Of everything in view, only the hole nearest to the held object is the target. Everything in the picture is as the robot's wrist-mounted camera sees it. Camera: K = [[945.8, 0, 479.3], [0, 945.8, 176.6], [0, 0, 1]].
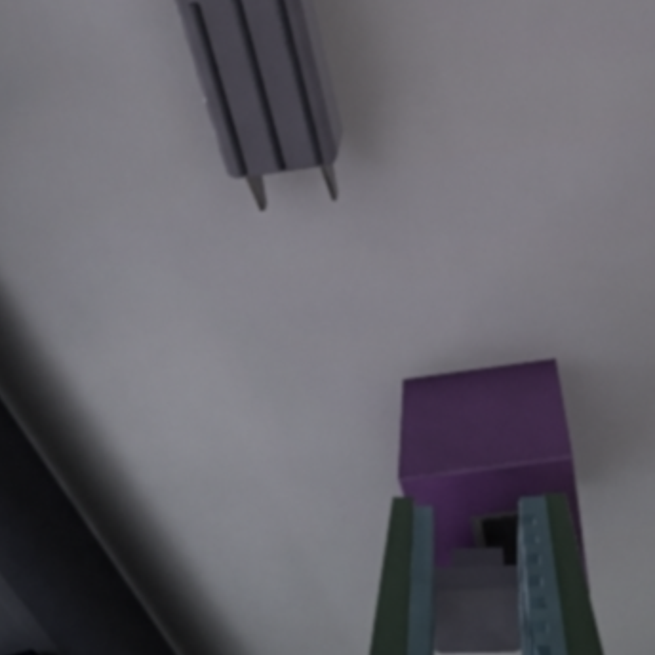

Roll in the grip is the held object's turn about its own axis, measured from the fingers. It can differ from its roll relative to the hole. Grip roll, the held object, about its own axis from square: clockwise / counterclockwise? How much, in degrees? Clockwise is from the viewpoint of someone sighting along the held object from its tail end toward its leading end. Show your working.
Across its leading end, its midline runs from (451, 566) to (501, 566)
Square in the fingers, that would run from (451, 567) to (501, 565)
So it's rolled about 0°
So: 0°
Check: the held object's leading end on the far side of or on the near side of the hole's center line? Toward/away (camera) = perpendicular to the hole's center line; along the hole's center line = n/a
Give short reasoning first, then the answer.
Leading end at (476, 566), hole at (519, 542)
Gap along the axis ≈ 2.3 mm
Pushed straight in, it lands at (476, 555)
Its miss has a component of 10.2 px to the far side
Scale that way ≈ 3.98 px/mm
Offset = 10.2 / 3.98 = 2.6 mm
So: far side
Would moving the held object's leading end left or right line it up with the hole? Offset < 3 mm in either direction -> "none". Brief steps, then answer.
Leading end at (476, 566), hole at (519, 542)
Gap along the axis ≈ 2.3 mm
Pushed straight in, it lands at (476, 555)
Its miss has a component of 44.0 px left
Scale that way ≈ 5.65 px/mm
Offset = 44.0 / 5.65 = 7.8 mm
So: right
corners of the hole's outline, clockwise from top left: (476, 520), (553, 509), (561, 563), (486, 573)
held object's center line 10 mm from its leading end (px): (478, 615)
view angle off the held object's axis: 48°
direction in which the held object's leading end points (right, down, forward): [-0.03, -0.44, 0.90]
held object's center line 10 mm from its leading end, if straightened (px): (478, 616)
